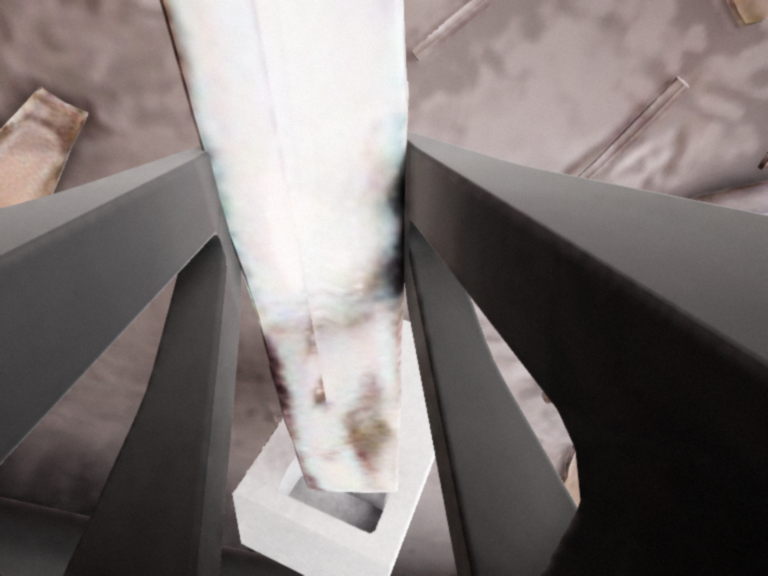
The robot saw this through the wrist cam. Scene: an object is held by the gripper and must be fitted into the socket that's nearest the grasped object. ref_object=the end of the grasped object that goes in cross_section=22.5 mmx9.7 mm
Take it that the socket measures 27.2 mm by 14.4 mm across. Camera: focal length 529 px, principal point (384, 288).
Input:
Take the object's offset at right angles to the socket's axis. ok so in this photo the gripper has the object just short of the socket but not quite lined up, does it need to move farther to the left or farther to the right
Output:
farther to the left
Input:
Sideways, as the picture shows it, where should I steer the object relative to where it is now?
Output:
Further left
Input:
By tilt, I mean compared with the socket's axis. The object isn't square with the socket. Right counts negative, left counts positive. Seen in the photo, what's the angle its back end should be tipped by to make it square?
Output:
-8°
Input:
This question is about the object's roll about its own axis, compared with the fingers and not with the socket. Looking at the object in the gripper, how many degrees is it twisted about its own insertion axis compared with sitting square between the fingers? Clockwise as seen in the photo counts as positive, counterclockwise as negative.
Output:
9°
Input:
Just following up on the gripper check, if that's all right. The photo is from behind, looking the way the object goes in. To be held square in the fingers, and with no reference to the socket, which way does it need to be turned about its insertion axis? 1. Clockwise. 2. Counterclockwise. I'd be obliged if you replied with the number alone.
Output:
2
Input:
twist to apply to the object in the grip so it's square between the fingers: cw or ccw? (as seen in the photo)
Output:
ccw
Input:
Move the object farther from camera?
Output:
Yes
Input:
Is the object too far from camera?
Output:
No
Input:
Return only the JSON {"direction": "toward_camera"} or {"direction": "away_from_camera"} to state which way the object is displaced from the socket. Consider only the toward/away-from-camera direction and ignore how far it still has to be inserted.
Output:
{"direction": "toward_camera"}
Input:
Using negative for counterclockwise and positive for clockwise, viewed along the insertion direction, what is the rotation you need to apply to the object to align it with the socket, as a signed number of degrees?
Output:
+19°
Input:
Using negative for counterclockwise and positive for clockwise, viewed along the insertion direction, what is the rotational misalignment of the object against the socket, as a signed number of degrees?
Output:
-19°
